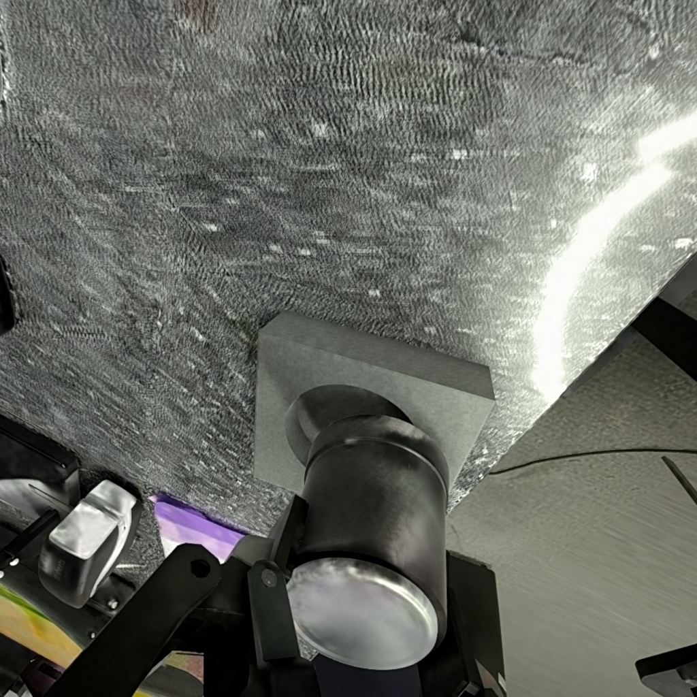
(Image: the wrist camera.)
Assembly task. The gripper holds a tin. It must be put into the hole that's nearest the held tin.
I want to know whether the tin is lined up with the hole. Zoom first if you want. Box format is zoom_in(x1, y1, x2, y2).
zoom_in(190, 267, 620, 697)
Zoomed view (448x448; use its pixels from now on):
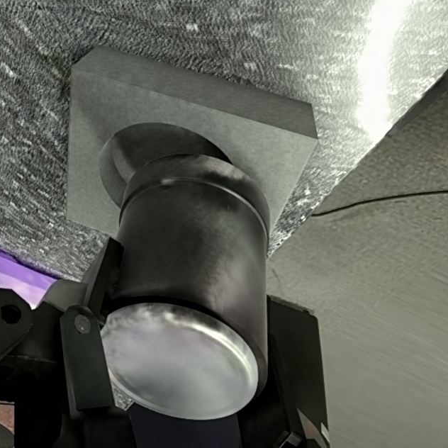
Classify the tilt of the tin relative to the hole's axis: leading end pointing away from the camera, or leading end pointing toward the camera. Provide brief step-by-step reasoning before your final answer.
Leading end at (194, 213)
50 mm back along its center line: (179, 306)
If it were straight, that would be at (170, 311)
The difference has a component of 7.0 px toward the camera
At about 1.43 px/mm, that's 7.0 / 1.43 = 4.9 mm
Its tail end leans asin(4.9 / 50) = 6° that way, so its leading end points away from the camera
Final answer: away
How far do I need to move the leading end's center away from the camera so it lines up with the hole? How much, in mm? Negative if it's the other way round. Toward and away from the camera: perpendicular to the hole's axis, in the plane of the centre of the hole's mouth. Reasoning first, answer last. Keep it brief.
Leading end at (194, 213), hole at (166, 183)
Gap along the axis ≈ 10.0 mm
Pushed straight in, it lands at (197, 199)
Its miss has a component of 5.0 px away from the camera
Scale that way ≈ 1.33 px/mm
Offset = 5.0 / 1.33 = 3.8 mm
Final answer: -3.8
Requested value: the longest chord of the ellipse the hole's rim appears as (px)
148 px
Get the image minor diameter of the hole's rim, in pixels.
105 px
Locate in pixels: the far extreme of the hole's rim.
(154, 230)
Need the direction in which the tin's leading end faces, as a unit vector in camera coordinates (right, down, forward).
[0.19, -0.38, 0.90]
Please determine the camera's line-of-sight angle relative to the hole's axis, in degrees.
46 degrees
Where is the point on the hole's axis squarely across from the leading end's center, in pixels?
(161, 196)
